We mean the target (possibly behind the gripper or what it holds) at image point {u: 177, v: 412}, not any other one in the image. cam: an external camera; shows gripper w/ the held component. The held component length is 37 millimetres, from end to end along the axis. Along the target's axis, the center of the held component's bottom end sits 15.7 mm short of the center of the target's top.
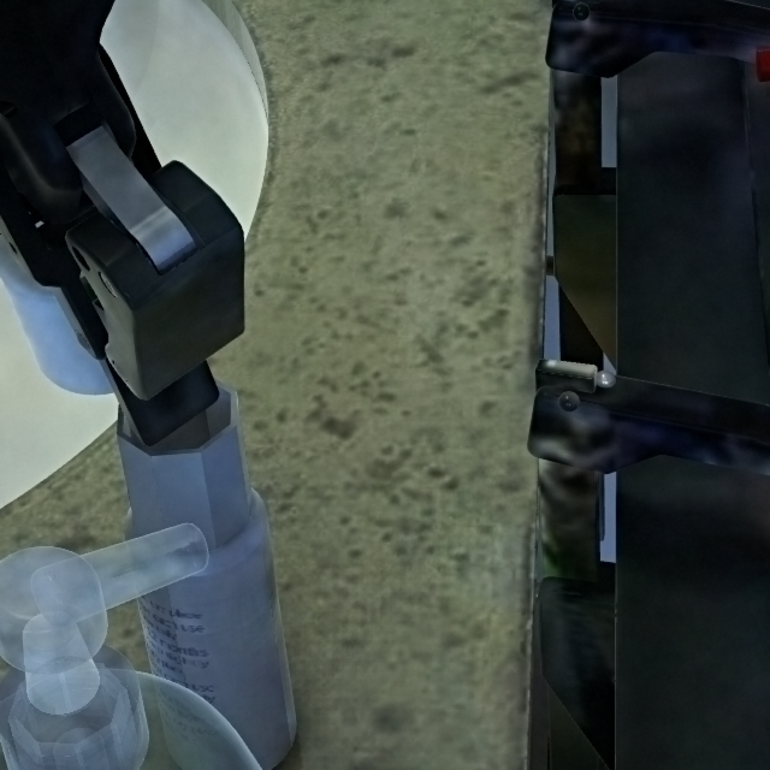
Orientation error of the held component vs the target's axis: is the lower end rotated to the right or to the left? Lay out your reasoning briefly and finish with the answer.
Lower end at [107, 339]
20 mm back along its center line: [85, 284]
If it were straight, that would be at [95, 274]
The difference has a component of 11.2 px to the left
At about 4.44 px/mm, that's 11.2 / 4.44 = 2.5 mm
Its upper end leans asin(2.5 / 20) = 7° that way, so its lower end points to the right
Answer: Right

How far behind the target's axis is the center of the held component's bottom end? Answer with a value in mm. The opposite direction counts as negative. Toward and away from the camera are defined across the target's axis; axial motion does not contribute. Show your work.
Lower end at [107, 339], target at [177, 412]
Gap along the axis ≈ 15.7 mm
Pushed straight on, it lands at [117, 389]
Its miss has a component of 33.5 px away from the viewer
Scale that way ≈ 2.84 px/mm
Offset = 33.5 / 2.84 = 11.8 mm
Answer: 11.8

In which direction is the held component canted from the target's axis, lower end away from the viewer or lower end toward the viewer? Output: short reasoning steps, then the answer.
If it were straight, the held component would be seen about 50° from end-on
It's seen about 43° from end-on
Its upper end leans 50 - 43 = 7° toward the viewer, so its lower end points away from the viewer
Answer: Away

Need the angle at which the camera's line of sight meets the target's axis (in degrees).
48

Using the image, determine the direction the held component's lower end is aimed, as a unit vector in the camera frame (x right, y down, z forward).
[0.16, 0.62, 0.77]

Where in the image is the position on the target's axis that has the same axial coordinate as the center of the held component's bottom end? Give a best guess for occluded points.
[168, 363]
